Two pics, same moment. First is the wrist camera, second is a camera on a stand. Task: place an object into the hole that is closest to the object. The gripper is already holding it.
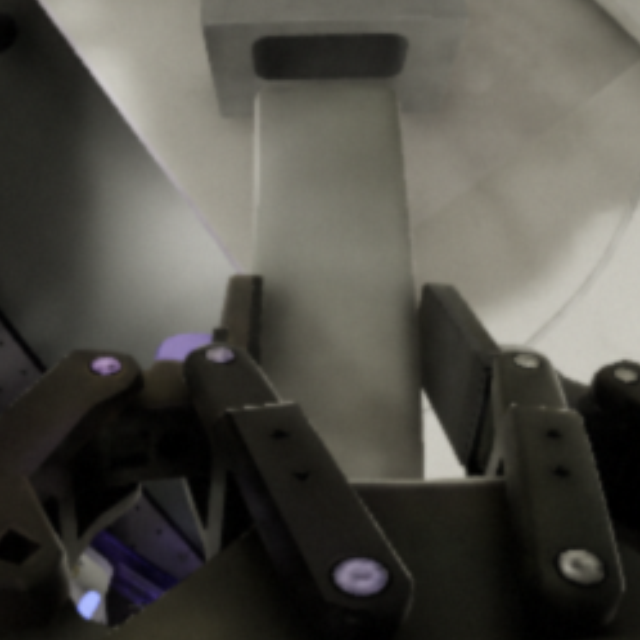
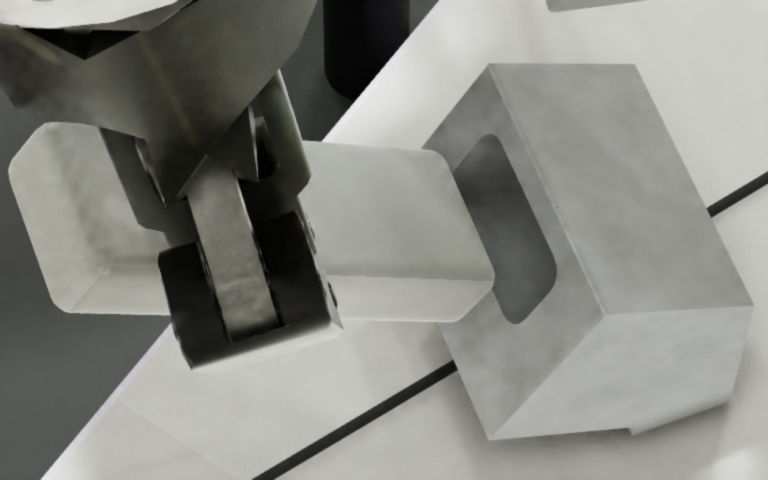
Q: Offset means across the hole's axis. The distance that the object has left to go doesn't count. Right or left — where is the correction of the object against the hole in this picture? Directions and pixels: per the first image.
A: Right
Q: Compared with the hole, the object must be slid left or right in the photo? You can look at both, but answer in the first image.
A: Right
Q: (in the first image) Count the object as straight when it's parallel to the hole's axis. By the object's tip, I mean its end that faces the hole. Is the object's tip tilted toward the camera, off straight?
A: No.
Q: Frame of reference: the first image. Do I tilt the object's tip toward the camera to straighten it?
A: Yes.
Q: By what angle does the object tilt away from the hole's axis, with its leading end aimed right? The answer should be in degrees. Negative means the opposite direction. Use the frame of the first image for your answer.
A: 0
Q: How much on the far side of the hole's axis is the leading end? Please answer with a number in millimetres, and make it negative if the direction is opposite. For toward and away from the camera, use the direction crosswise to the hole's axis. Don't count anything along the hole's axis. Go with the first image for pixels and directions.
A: 4.8
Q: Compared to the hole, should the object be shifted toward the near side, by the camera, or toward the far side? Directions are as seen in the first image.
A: Toward the near side, 4.8 mm.
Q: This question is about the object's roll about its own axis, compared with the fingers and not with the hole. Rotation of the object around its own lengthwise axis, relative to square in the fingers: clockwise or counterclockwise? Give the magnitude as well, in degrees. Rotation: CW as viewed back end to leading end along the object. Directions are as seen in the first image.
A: counterclockwise, 7 degrees
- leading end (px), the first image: (326, 98)
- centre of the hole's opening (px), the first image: (329, 57)
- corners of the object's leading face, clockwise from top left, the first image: (258, 81), (394, 80), (388, 115), (261, 116)
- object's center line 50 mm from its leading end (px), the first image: (332, 263)
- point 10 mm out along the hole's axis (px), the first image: (331, 88)
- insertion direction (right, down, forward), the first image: [0.03, -0.94, 0.33]
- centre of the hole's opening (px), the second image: (502, 228)
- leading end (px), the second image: (453, 236)
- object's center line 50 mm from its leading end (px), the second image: (287, 228)
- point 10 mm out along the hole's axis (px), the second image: (468, 229)
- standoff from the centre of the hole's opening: 10.6 mm
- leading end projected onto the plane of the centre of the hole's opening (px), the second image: (489, 235)
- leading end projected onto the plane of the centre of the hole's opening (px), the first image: (324, 66)
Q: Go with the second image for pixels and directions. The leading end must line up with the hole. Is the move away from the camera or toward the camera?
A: toward
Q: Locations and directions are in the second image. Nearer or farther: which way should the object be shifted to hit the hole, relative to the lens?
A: Nearer
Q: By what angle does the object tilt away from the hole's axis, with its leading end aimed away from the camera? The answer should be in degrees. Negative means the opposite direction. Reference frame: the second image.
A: 5
